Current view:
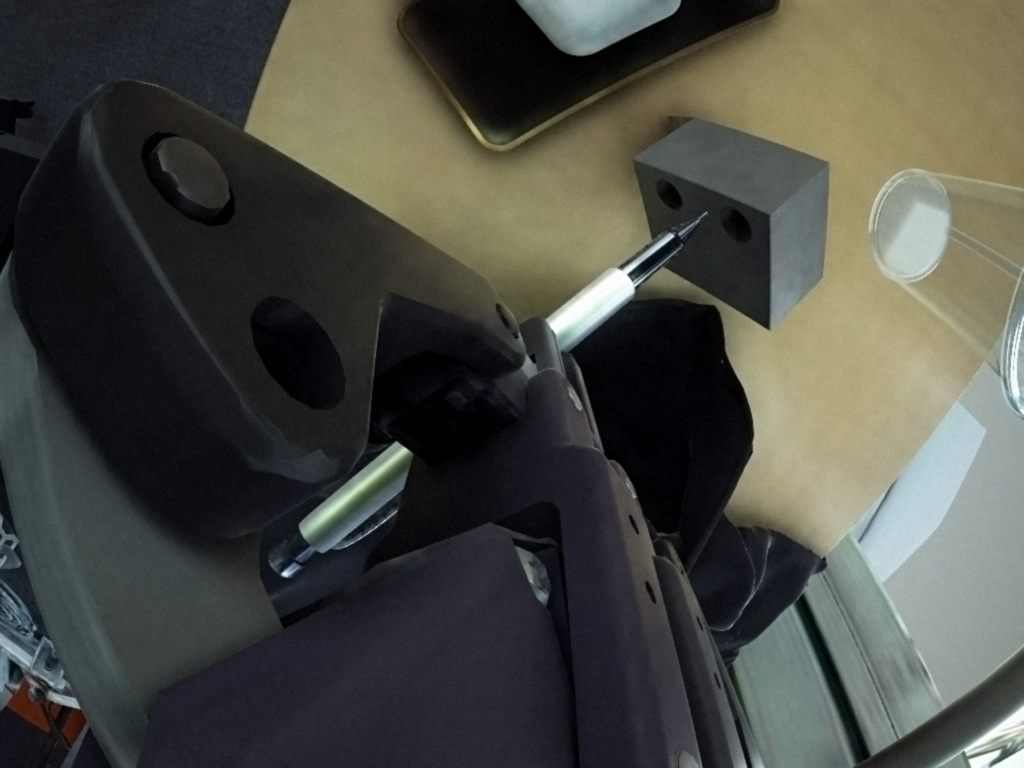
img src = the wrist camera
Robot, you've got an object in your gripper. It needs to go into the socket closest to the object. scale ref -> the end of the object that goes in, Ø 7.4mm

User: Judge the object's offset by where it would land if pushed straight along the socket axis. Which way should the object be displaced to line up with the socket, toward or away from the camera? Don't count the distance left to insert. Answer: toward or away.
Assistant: away

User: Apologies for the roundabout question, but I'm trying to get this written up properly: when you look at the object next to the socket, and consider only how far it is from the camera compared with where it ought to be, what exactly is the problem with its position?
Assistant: It's too close to the camera

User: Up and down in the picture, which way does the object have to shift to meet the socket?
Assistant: Down

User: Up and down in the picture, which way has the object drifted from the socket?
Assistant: Up
